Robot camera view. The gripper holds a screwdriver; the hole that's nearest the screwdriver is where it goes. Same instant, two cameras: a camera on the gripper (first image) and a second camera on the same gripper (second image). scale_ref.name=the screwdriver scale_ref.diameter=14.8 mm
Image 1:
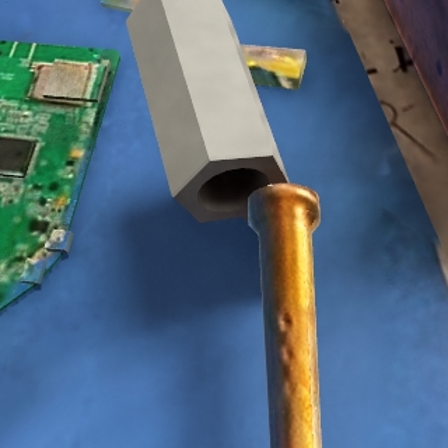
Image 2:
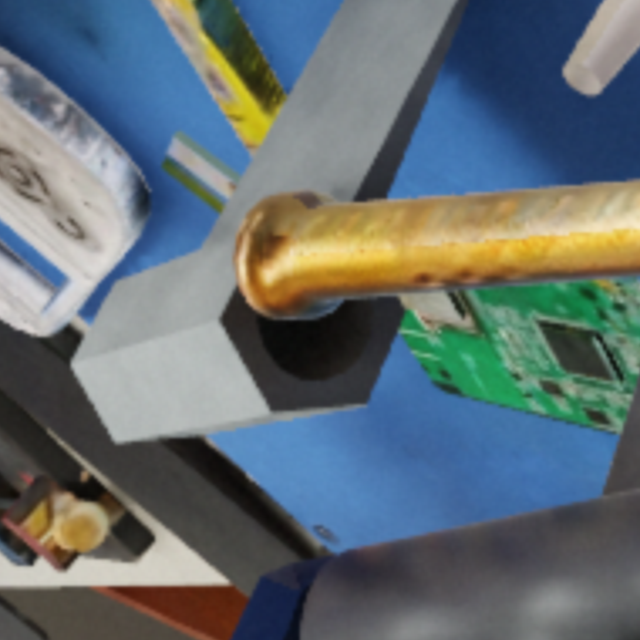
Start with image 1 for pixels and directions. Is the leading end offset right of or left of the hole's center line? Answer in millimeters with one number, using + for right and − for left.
9.7
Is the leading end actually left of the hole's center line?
no
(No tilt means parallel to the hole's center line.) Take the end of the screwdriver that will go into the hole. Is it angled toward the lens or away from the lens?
Toward the lens
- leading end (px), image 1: [283, 194]
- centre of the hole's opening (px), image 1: [233, 191]
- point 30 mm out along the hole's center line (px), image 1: [273, 319]
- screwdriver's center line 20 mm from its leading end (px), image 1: [287, 285]
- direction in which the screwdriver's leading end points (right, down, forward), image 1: [-0.06, -0.96, 0.27]
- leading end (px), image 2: [276, 256]
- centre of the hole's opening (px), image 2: [316, 315]
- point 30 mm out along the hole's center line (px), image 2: [441, 281]
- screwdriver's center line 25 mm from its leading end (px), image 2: [423, 245]
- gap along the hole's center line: 3.9 mm
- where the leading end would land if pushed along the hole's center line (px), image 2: [262, 261]
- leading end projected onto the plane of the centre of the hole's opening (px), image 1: [277, 179]
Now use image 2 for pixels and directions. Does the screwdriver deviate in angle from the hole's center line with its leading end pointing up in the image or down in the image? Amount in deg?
9° up
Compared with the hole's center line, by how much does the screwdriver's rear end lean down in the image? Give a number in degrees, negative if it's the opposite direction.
9
